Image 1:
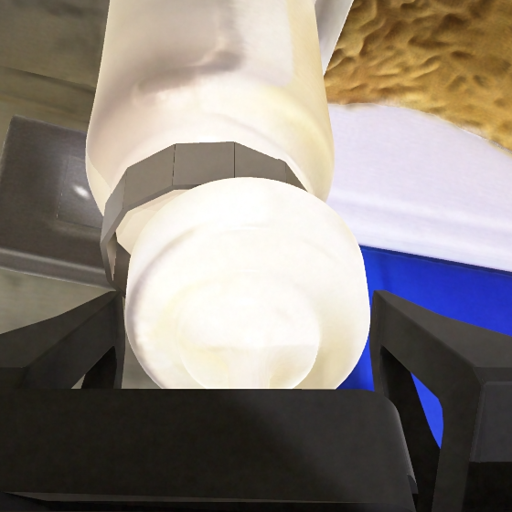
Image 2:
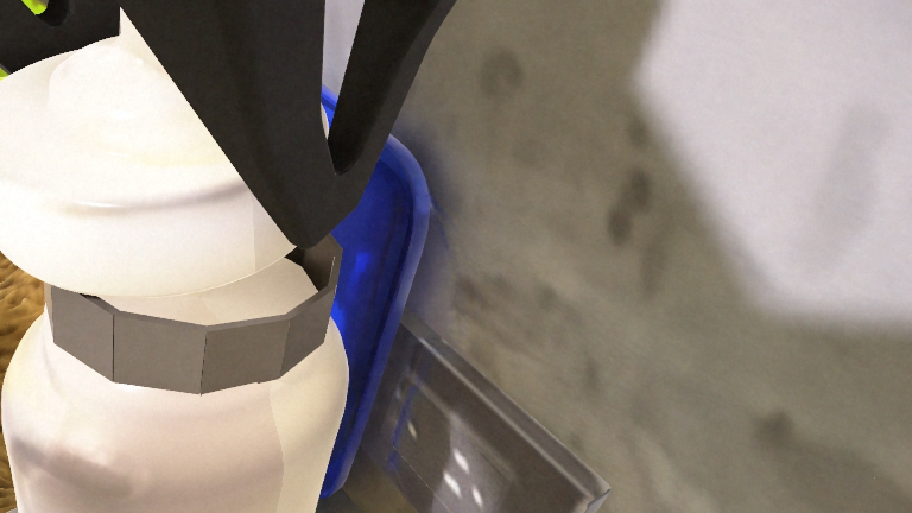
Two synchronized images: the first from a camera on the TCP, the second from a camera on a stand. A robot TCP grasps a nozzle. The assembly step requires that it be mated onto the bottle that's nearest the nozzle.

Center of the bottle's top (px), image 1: (208, 262)
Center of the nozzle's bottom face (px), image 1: (246, 281)
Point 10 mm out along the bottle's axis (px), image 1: (207, 296)
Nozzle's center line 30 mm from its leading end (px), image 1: (248, 374)
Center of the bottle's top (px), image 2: (206, 239)
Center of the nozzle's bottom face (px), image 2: (173, 192)
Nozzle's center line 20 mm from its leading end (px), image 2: (162, 90)
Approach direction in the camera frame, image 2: [-0.28, 0.82, 0.49]
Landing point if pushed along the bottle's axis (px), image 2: (172, 218)
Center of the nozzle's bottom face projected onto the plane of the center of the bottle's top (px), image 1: (246, 263)
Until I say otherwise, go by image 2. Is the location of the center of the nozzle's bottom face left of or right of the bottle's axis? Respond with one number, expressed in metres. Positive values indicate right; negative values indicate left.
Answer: -0.0061
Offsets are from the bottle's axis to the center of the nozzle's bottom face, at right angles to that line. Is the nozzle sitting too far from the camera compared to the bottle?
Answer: Yes
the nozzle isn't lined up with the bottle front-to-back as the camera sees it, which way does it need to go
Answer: forward, toward the camera
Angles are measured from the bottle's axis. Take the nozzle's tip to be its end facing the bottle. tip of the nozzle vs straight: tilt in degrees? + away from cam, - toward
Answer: +7.6°
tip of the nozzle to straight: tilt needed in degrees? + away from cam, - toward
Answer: -7.6°
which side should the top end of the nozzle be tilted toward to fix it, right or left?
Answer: right
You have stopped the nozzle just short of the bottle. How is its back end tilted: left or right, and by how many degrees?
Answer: Left, 7.3°
